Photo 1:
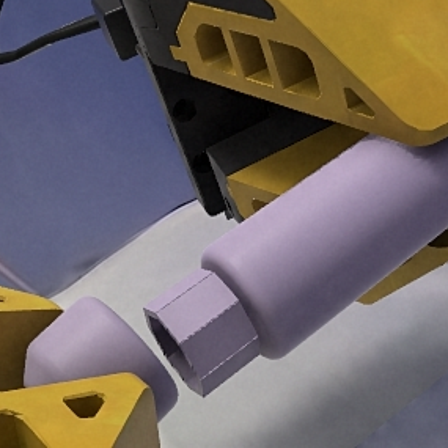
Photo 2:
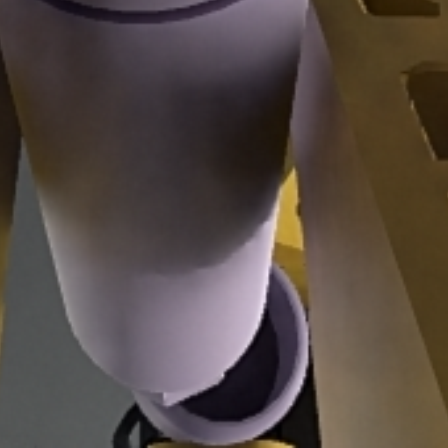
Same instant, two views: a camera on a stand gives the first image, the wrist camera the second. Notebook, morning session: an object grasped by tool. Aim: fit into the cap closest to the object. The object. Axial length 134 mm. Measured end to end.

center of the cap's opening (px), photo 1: x=133, y=344
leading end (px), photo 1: x=172, y=351
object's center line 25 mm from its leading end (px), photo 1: x=292, y=263
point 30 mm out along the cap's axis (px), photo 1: x=266, y=213
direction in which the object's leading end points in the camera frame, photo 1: [-0.79, 0.47, -0.39]
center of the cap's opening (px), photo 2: x=221, y=331
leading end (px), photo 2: x=166, y=321
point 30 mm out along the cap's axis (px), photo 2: x=266, y=272
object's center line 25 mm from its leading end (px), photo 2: x=162, y=244
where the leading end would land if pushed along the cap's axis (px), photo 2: x=162, y=329
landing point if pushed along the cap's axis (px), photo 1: x=152, y=372
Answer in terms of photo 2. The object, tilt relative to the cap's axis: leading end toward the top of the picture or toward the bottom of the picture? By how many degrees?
6 degrees down
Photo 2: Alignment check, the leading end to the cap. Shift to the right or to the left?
right
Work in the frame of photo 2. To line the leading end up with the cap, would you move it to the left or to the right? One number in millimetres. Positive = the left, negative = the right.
-7
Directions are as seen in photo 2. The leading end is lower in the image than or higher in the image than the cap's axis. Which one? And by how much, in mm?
0 mm
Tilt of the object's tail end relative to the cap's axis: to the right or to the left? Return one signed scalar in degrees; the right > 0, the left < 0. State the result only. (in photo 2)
-7
